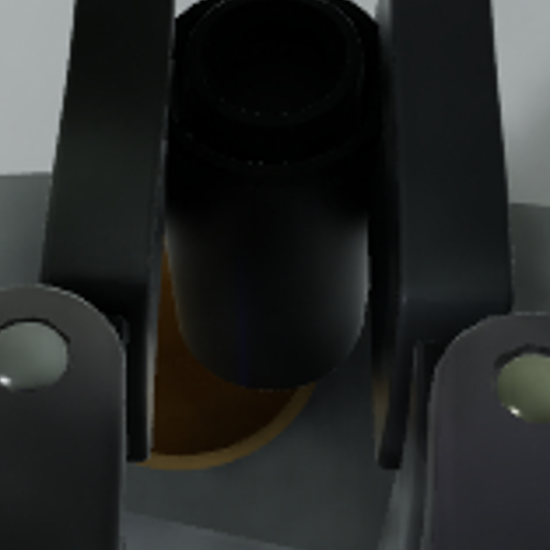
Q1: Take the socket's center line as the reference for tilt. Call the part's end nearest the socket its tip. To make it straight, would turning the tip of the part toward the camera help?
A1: No

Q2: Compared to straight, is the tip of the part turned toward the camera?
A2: Yes

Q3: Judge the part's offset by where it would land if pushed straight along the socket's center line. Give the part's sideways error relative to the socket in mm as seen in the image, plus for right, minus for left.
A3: +8 mm

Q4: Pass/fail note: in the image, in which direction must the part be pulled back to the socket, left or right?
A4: Left

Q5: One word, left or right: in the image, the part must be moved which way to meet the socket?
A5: left

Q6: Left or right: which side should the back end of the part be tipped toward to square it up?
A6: Left

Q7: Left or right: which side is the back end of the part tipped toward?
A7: Right

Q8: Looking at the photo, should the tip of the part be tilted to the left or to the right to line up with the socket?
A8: To the right.
